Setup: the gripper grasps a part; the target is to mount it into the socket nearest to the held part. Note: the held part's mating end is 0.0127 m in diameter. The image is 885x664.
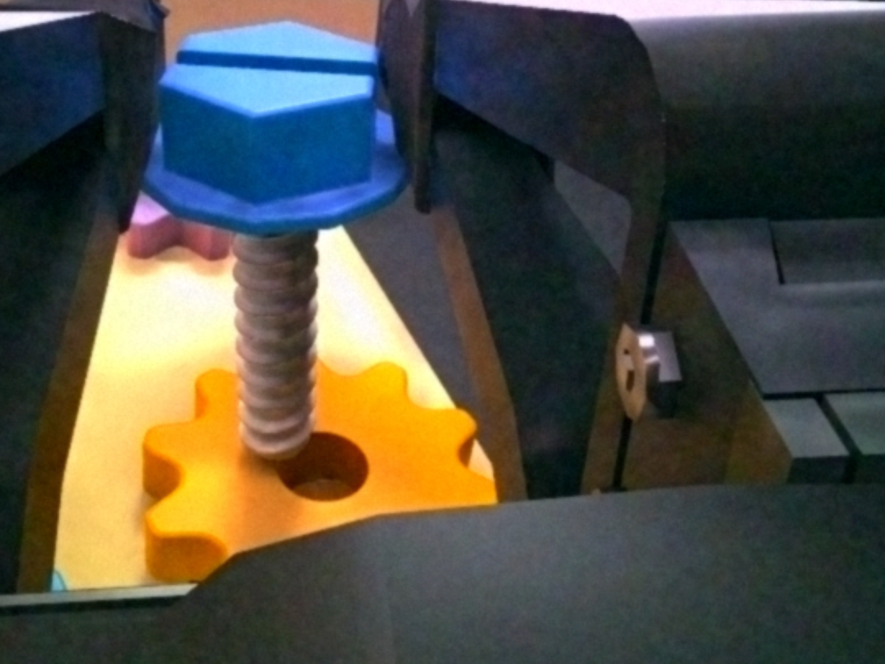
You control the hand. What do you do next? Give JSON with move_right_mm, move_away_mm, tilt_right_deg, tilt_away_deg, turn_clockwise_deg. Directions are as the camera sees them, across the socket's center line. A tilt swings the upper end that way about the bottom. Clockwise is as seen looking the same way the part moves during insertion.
{"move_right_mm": 7.1, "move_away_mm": -2.3, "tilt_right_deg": 4, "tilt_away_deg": 0, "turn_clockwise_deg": 0}
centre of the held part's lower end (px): (277, 433)
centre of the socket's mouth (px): (322, 465)
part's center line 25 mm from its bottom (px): (275, 296)
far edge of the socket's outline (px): (324, 432)
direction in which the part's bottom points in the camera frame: [-0.03, 0.86, 0.51]
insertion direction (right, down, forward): [-0.10, 0.85, 0.51]
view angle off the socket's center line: 44°
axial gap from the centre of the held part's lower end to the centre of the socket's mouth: 3.2 mm
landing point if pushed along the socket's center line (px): (275, 448)
